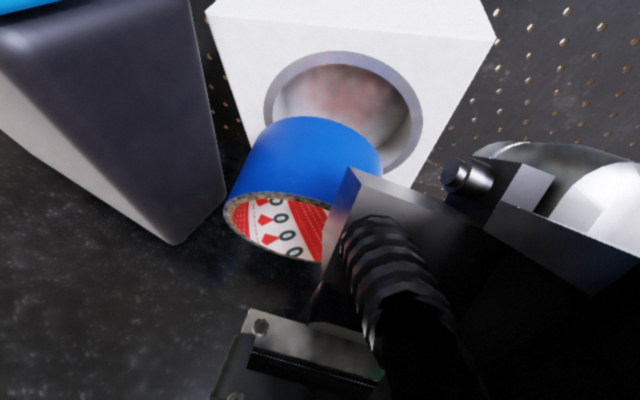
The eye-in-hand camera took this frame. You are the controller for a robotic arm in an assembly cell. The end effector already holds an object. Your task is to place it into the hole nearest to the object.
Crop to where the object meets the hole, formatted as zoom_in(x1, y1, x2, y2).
zoom_in(180, 0, 520, 340)
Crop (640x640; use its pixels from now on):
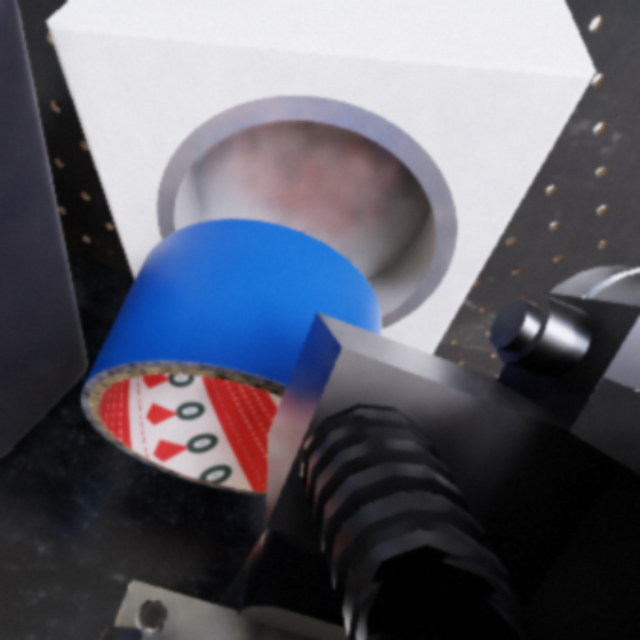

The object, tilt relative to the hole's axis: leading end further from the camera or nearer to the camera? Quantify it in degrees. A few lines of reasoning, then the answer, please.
Leading end at (257, 320)
30 mm back along its center line: (238, 393)
If it were straight, that would be at (238, 394)
The difference has a component of 0.4 px nearer to the camera
At about 1.54 px/mm, that's 0.4 / 1.54 = 0.3 mm
Its back end leans asin(0.3 / 30) = 1° that way, so its leading end points further from the camera
=> 1 degree further

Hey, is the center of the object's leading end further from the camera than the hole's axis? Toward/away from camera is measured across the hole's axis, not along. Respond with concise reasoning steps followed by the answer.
Leading end at (257, 320), hole at (298, 251)
Gap along the axis ≈ 17.3 mm
Pushed straight in, it lands at (266, 284)
Its miss has a component of 39.0 px further from the camera
Scale that way ≈ 2.1 px/mm
Offset = 39.0 / 2.1 = 18.6 mm
=> Yes
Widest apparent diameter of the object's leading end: 248 px
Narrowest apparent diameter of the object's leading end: 161 px
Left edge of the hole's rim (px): (174, 221)
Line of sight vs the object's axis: 51 degrees
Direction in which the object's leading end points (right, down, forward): [0.19, -0.83, 0.53]
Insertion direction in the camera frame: [0.19, -0.83, 0.52]
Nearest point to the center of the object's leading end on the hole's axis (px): (290, 289)
